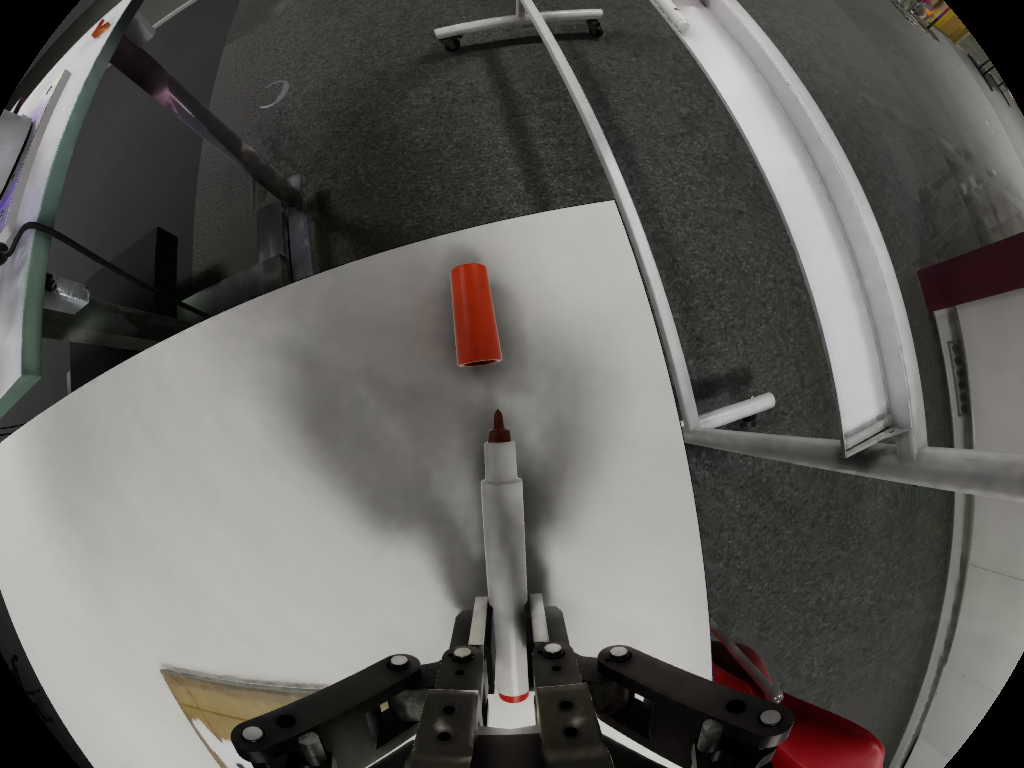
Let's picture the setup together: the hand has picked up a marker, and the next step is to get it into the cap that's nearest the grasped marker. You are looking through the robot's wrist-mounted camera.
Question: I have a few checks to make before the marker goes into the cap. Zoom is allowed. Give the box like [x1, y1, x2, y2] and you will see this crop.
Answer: [410, 300, 600, 490]
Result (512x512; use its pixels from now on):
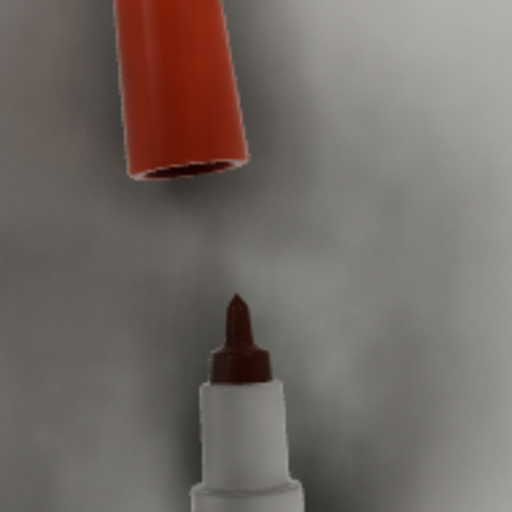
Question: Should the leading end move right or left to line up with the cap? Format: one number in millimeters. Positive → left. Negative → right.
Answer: 4.2
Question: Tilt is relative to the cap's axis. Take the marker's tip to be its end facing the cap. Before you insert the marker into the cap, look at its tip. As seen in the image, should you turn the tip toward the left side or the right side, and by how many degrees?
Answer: The left side, 5 degrees
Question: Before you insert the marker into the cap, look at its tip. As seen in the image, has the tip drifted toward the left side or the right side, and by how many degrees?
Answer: The right side, 5 degrees
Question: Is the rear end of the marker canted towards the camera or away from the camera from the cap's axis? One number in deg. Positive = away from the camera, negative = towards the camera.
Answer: 0
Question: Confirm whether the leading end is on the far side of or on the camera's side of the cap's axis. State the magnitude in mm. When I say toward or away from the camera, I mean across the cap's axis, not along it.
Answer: Unclear from this view: somewhere between 12.0 mm to the camera's side and 2.0 mm to the far side. I'd look again from closer, or from another side.
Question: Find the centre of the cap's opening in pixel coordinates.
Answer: [189, 170]
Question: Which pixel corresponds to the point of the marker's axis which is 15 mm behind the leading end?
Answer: [242, 404]
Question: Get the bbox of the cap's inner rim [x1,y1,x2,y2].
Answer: [145, 162, 233, 178]
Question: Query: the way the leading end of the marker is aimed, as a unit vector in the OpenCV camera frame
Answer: [-0.05, -1.00, 0.06]
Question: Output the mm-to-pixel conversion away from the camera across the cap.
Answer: 0.9
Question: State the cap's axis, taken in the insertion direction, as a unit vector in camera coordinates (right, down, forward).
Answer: [-0.14, -0.99, 0.05]
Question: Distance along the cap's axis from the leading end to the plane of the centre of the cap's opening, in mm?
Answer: 17.0 mm
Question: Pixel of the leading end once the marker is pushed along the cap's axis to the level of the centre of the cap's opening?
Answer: [219, 166]
